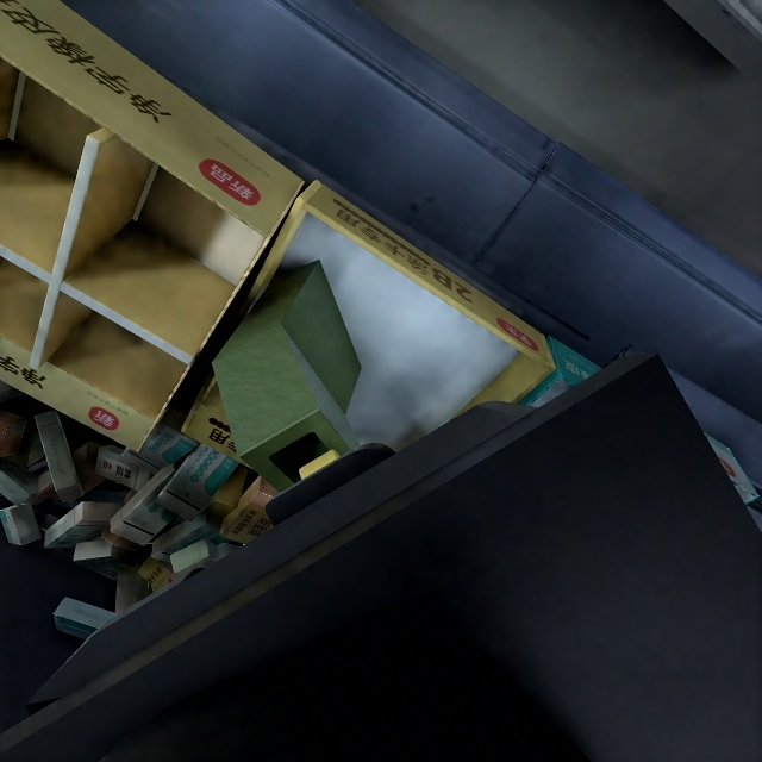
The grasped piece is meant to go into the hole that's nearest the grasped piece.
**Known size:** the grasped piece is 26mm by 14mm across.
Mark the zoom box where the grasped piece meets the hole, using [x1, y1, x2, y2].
[270, 370, 440, 540]
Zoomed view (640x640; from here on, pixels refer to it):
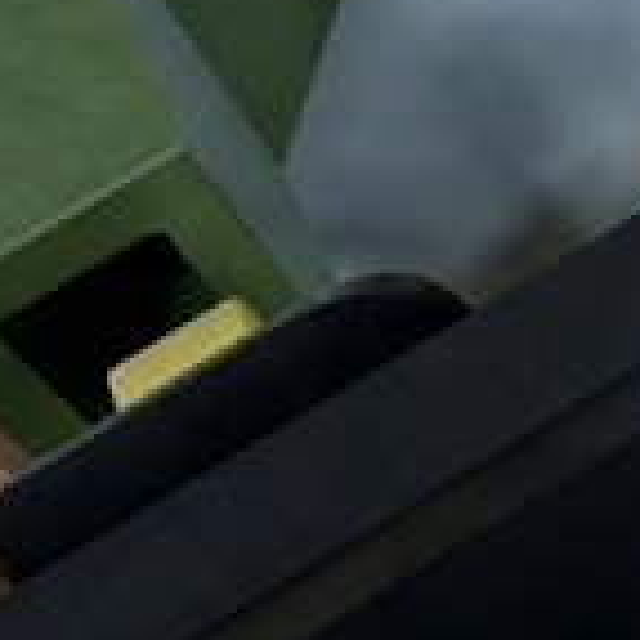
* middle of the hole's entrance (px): (146, 355)
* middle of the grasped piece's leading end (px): (231, 403)
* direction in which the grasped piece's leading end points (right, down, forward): [-0.37, -0.58, 0.73]
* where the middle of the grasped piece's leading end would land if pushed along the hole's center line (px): (215, 367)

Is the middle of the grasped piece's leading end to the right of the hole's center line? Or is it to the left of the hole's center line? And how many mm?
5.4 mm right

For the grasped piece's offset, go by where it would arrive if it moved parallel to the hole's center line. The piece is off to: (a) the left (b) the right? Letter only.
b

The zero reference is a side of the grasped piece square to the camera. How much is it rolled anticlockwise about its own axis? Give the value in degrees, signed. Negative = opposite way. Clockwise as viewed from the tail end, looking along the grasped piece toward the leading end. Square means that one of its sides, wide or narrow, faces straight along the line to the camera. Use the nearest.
11

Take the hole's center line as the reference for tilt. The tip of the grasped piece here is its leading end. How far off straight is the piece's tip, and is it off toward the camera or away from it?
5°, away from the camera

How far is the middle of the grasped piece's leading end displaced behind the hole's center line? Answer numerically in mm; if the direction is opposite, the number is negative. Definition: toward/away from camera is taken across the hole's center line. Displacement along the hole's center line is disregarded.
6.0

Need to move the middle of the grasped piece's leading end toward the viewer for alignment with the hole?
yes
